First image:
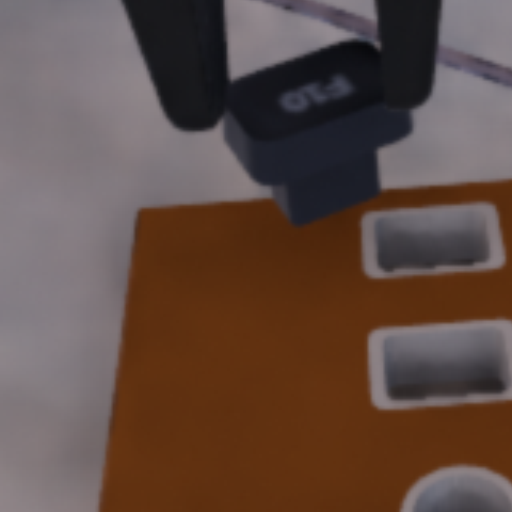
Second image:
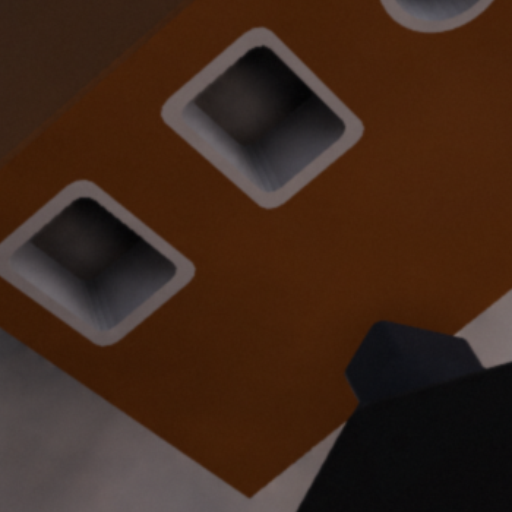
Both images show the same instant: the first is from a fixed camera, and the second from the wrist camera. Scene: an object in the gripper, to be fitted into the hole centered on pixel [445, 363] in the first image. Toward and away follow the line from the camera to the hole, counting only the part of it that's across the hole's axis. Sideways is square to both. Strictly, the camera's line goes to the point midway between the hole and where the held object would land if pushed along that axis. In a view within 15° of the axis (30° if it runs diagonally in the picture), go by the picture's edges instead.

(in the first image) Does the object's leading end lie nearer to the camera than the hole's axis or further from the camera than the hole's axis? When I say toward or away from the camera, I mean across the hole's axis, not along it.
Further
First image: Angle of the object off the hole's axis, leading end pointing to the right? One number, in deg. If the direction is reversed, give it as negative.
+1
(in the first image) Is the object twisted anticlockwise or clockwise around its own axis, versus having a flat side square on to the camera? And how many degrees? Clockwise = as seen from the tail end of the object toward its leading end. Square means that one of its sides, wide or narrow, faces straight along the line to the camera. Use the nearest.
20 degrees anticlockwise
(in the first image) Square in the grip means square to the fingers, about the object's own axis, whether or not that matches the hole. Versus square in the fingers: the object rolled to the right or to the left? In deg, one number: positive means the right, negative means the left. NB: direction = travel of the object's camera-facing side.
+24
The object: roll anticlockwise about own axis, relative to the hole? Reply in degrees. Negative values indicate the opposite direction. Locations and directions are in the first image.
+24
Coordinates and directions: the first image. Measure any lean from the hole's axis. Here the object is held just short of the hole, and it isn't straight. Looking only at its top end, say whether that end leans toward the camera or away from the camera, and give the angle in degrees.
Toward the camera, 2°
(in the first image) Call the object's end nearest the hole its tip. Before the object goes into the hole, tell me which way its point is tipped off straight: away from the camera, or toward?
Away
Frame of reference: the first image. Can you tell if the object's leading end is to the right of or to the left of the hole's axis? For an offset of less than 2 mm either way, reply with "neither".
Left
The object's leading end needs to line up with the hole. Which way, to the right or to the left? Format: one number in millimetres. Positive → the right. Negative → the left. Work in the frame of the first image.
+9.6
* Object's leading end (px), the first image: [326, 193]
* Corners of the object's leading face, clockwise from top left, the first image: [269, 193], [356, 160], [384, 194], [294, 228]
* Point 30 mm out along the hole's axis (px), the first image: [432, 105]
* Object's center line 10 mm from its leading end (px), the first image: [314, 103]
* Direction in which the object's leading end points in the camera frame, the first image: [0.08, 0.80, 0.60]
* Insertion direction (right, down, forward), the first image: [0.06, 0.82, 0.58]
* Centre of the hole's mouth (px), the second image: [265, 121]
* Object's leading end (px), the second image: [406, 358]
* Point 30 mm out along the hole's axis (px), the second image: [391, 368]
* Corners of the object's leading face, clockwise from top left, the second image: [376, 318], [471, 339], [435, 396], [340, 377]
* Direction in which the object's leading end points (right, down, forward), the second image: [-0.36, -0.59, 0.73]
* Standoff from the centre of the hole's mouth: 20.4 mm
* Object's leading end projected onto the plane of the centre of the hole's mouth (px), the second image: [323, 200]
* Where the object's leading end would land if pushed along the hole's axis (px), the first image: [344, 360]
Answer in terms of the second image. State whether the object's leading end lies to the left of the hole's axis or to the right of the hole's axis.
Right
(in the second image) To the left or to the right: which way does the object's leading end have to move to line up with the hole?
Left
